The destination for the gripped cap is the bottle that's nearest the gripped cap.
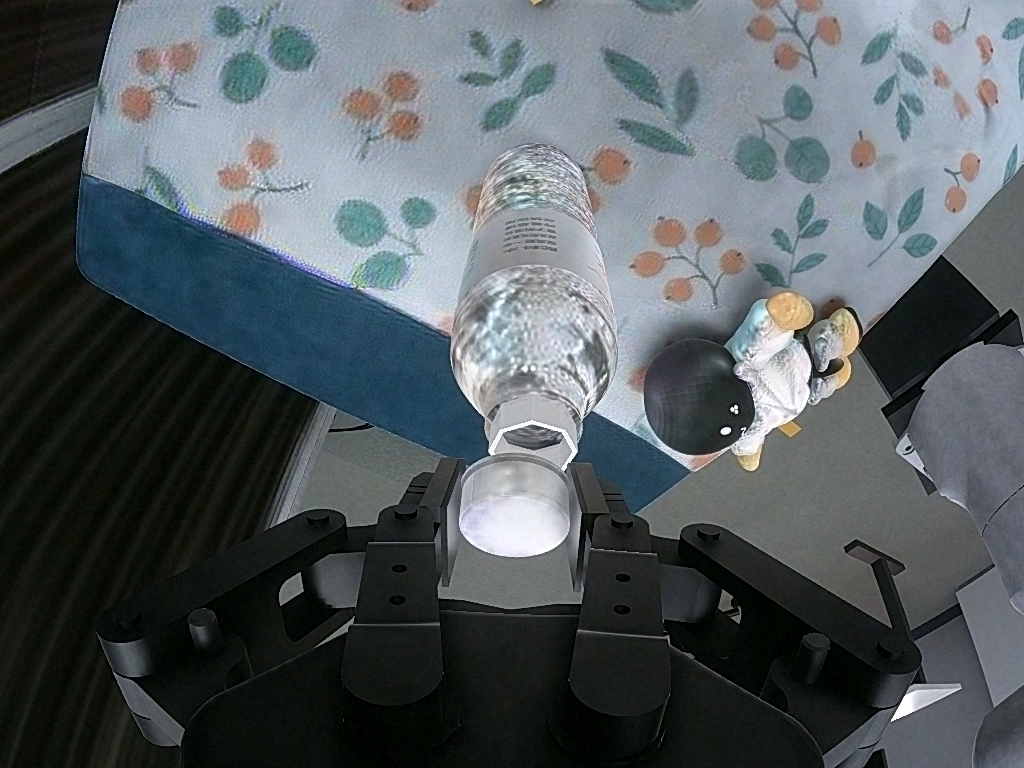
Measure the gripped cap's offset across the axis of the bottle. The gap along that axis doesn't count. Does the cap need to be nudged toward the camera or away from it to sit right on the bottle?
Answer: Toward it

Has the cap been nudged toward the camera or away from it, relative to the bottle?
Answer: Away from it

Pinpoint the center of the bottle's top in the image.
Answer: [532, 451]

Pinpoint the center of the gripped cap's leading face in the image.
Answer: [515, 489]

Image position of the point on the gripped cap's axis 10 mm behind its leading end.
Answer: [514, 517]

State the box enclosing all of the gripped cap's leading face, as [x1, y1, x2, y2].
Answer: [460, 452, 570, 521]

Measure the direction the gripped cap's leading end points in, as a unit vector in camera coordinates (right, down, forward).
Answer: [0.03, -0.64, 0.77]

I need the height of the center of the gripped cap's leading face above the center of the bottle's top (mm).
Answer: 10.2 mm

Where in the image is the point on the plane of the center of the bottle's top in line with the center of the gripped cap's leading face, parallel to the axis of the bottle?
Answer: [516, 462]
